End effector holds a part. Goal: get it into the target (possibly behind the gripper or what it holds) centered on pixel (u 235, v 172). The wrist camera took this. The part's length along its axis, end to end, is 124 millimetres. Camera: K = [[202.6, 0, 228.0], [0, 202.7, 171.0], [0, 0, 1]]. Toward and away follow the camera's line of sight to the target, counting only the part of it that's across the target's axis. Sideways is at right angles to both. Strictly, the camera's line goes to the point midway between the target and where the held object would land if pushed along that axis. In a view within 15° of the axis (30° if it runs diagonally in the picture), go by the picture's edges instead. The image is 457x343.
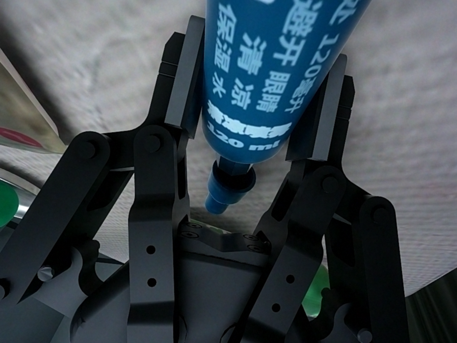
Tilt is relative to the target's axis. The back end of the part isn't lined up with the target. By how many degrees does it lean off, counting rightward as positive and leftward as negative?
-7°

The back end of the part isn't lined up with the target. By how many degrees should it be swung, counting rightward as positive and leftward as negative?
+7°

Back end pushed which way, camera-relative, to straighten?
Away from the camera.

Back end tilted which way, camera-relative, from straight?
Toward the camera.

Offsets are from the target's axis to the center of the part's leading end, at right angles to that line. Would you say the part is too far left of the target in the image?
Yes

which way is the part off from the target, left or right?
left

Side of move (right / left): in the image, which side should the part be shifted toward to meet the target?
Right
